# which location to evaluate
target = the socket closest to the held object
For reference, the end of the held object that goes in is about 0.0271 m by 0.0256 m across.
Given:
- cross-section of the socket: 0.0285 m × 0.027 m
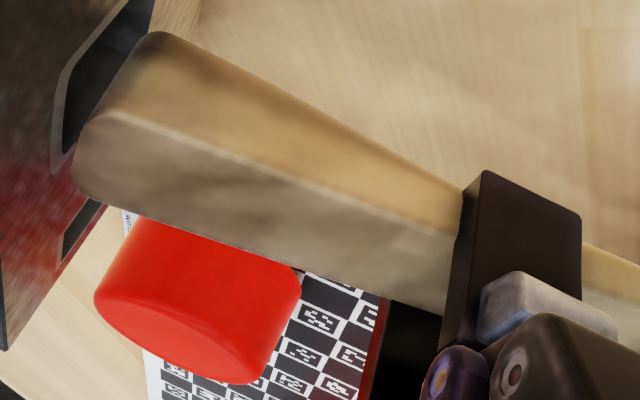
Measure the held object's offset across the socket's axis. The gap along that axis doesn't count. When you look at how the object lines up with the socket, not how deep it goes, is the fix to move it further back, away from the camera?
No
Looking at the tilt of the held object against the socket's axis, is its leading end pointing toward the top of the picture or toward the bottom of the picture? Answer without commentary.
Down
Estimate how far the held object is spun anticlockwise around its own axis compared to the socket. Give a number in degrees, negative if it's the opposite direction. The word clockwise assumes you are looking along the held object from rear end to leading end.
-9.5
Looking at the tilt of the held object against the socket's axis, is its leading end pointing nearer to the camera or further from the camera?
Nearer
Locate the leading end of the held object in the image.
[104, 98]
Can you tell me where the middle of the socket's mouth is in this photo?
[110, 63]
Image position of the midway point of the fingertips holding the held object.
[476, 242]
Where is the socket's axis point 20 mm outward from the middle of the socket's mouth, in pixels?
[214, 123]
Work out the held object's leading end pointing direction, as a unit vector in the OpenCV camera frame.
[-0.88, -0.45, -0.15]
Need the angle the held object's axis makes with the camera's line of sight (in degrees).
80.4°
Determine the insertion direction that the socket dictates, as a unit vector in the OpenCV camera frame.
[-0.86, -0.50, -0.10]
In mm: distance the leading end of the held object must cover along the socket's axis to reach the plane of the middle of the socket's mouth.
1.1 mm
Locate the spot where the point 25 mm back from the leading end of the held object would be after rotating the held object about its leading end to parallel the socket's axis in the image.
[229, 170]
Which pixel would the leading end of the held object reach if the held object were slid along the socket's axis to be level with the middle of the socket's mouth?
[99, 95]
